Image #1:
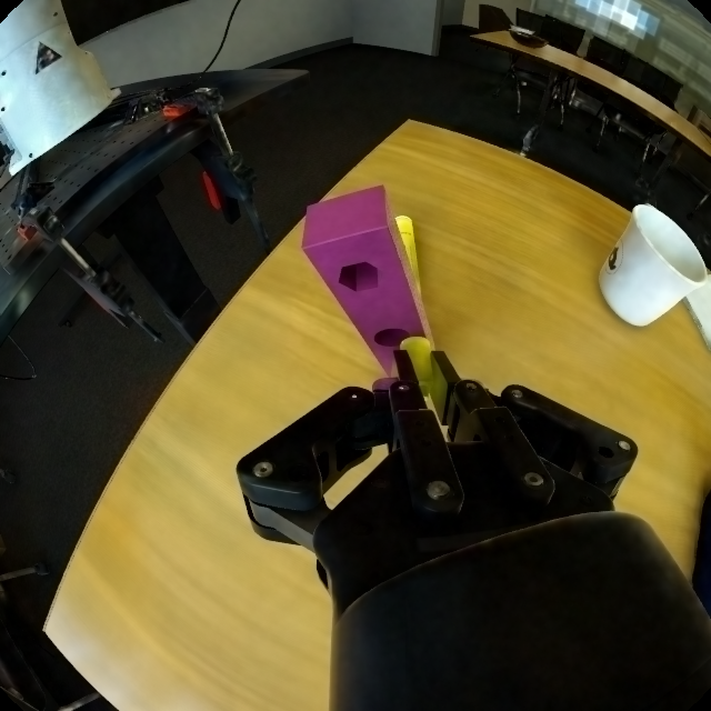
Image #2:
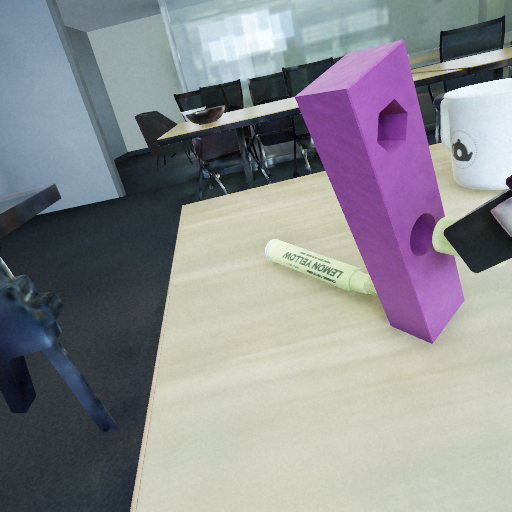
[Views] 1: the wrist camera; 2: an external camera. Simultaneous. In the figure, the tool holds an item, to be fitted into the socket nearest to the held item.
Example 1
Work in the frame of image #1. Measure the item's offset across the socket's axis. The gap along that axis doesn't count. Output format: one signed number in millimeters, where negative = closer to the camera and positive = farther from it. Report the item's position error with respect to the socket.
6.8
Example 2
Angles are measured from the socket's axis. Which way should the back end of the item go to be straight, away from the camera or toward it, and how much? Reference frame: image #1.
Away from the camera, 3 degrees.
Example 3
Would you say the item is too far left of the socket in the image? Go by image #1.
No
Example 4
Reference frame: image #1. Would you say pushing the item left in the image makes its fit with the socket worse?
No
